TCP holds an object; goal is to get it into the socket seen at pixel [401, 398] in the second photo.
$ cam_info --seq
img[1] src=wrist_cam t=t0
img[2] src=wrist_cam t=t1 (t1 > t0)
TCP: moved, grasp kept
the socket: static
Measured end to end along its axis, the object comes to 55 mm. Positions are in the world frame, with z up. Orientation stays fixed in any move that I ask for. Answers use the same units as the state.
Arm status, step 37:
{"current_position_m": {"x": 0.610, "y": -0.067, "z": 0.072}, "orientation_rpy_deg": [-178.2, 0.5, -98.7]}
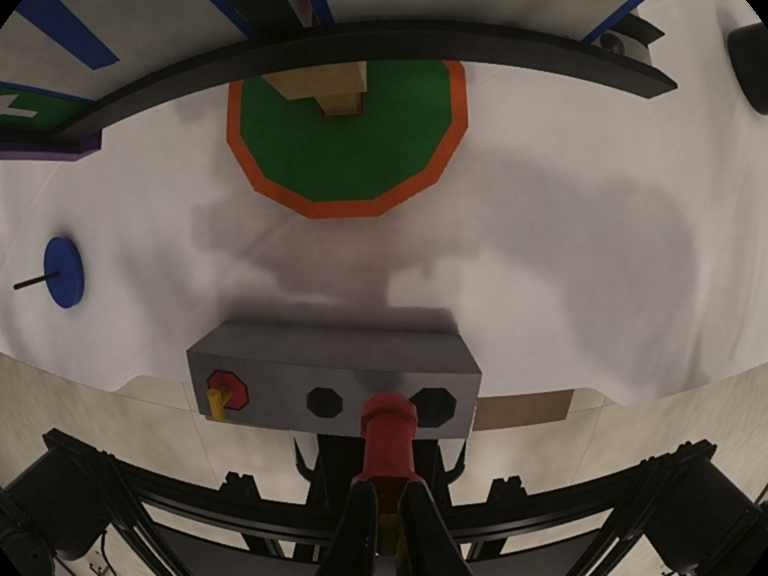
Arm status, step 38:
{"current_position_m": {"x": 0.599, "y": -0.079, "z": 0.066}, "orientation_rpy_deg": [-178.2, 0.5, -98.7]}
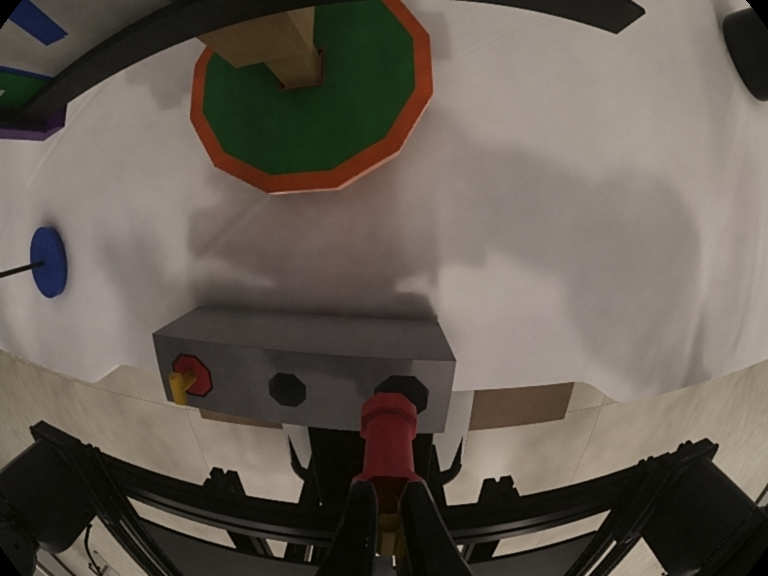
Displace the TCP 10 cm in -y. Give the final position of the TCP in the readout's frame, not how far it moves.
{"x": 0.599, "y": -0.179, "z": 0.066}
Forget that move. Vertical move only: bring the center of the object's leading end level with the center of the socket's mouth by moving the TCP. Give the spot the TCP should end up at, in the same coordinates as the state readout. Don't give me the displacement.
{"x": 0.599, "y": -0.079, "z": 0.054}
